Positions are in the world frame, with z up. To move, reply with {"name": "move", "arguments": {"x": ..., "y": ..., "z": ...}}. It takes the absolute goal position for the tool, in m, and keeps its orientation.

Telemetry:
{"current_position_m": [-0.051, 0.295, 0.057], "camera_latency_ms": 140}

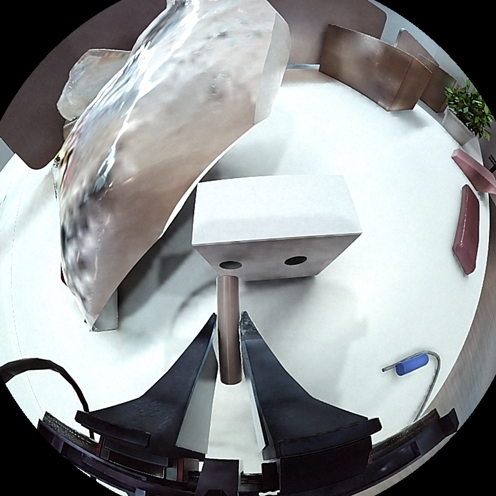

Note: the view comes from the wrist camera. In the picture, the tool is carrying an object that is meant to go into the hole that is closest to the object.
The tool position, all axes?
[-0.051, 0.295, 0.057]
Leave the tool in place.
{"name": "move", "arguments": {"x": -0.051, "y": 0.295, "z": 0.057}}
